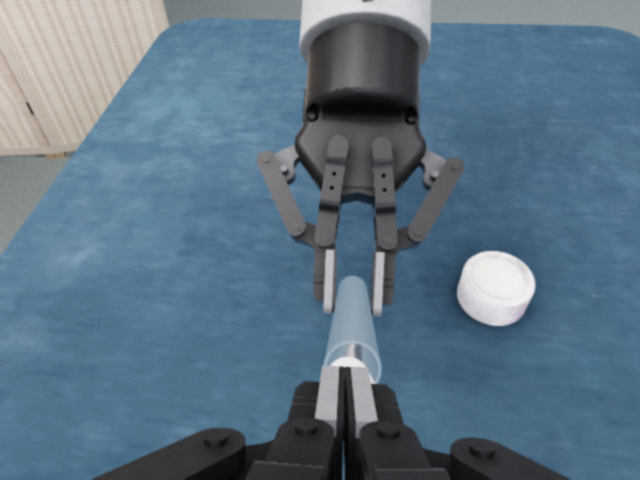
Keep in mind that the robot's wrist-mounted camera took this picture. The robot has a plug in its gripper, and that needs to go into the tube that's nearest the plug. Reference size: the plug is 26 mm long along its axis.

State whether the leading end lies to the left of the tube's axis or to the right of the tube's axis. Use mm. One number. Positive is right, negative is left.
-1.7
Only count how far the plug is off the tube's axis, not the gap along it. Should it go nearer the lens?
Yes
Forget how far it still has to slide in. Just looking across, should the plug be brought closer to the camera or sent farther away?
closer
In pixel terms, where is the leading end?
(347, 377)
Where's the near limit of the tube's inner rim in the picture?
(352, 344)
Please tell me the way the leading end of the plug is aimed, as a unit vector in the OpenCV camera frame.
[0.06, -0.03, 1.00]
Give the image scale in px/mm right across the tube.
2.8
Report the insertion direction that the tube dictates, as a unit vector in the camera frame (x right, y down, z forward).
[0.06, -0.05, 1.00]
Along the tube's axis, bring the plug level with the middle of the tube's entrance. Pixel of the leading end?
(347, 373)
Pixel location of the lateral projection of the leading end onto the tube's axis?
(352, 373)
